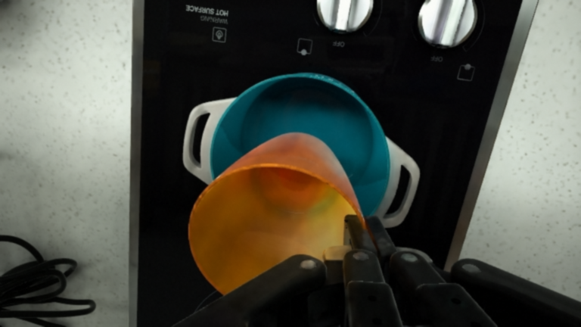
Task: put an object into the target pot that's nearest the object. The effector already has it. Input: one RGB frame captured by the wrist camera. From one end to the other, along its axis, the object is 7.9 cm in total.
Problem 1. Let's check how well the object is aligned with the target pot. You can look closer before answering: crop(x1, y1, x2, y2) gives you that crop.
crop(140, 7, 460, 327)
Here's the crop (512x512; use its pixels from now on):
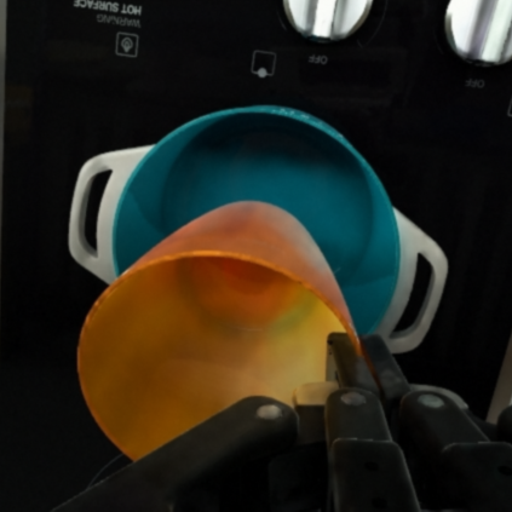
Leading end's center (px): [252, 260]
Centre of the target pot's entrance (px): [252, 256]
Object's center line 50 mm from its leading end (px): [232, 328]
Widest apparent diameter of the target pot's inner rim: 281 px
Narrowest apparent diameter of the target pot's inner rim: 268 px
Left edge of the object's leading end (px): [190, 241]
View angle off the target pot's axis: 18°
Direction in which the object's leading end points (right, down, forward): [0.14, -0.41, 0.90]
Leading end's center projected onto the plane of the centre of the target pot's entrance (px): [253, 257]
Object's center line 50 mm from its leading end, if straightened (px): [237, 308]
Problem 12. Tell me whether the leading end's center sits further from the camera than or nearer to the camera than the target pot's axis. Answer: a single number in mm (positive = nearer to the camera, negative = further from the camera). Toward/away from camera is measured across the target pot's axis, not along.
-0.4
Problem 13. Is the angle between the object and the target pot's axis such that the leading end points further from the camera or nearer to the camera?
Nearer
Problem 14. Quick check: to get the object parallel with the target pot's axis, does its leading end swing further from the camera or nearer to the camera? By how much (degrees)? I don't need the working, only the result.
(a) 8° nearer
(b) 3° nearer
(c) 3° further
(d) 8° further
d
